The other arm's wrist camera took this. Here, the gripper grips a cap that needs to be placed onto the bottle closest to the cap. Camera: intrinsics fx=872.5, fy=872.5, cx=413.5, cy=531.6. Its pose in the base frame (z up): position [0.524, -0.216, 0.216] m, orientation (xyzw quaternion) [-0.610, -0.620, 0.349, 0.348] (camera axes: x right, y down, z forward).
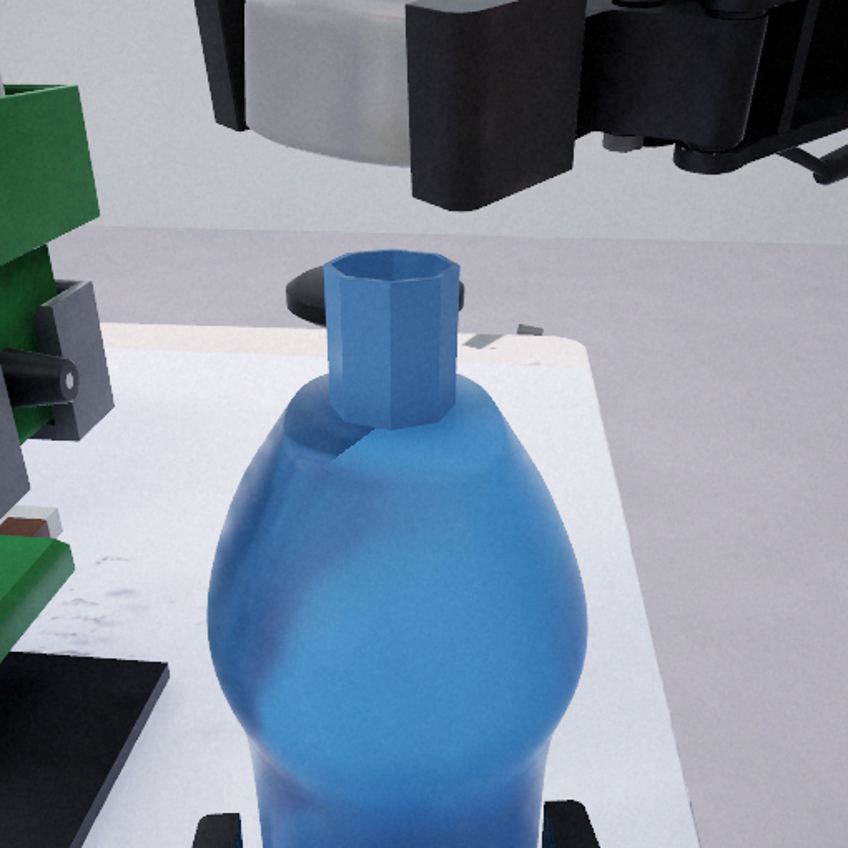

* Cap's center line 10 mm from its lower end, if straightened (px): (382, 43)
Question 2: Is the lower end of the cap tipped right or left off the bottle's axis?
Left
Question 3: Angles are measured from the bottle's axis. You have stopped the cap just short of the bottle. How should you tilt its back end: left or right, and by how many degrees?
Left, 5°
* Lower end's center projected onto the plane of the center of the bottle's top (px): (385, 267)
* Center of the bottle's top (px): (391, 264)
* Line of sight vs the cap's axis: 79°
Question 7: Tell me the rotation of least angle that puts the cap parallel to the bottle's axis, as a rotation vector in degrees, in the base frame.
[5, -4, 0]
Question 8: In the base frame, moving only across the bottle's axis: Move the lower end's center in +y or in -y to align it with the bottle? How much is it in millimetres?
+y, 0.8 mm
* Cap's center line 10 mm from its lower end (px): (390, 44)
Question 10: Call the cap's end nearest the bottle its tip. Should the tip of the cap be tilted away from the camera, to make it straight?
No
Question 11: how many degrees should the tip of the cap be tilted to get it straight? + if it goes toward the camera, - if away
+4°
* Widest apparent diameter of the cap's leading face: 273 px
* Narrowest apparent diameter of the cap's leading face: 57 px
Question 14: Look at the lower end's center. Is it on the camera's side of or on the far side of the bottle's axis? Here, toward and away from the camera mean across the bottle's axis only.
Camera's side
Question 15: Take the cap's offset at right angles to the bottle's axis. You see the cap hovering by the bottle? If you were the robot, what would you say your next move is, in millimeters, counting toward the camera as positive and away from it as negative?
-1.6 mm
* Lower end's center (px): (383, 135)
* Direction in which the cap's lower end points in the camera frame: [-0.10, 0.81, 0.57]
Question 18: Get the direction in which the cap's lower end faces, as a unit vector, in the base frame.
[-0.07, -0.09, -0.99]
